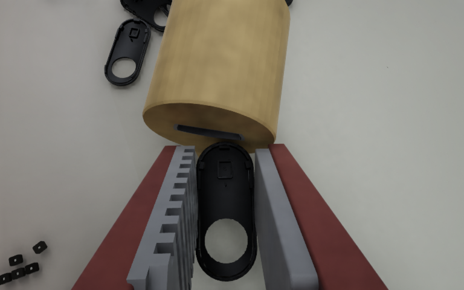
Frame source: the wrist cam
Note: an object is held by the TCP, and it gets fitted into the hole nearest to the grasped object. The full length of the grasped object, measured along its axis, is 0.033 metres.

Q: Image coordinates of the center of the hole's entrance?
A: [208, 133]

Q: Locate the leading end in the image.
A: [224, 141]

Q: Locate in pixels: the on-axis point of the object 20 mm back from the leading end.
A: [225, 223]

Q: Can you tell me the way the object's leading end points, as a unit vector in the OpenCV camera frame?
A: [-0.02, -0.97, 0.26]

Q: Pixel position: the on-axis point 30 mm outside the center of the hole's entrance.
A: [183, 264]

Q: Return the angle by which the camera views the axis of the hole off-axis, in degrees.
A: 70

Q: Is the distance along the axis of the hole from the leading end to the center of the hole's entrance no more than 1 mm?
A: yes

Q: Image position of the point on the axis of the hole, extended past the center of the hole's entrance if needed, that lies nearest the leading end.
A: [208, 133]

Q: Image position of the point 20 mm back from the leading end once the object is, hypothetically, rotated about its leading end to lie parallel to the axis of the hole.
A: [210, 222]

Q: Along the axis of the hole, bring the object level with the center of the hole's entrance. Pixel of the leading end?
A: [224, 140]

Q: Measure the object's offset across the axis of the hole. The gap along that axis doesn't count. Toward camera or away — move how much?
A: 3.4 mm toward the camera.

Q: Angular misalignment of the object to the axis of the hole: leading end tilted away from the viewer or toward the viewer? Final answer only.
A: toward

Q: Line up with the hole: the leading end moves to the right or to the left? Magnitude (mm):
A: 4.1 mm left

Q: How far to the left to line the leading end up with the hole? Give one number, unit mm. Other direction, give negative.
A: +4.1

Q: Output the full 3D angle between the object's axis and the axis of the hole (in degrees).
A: 11
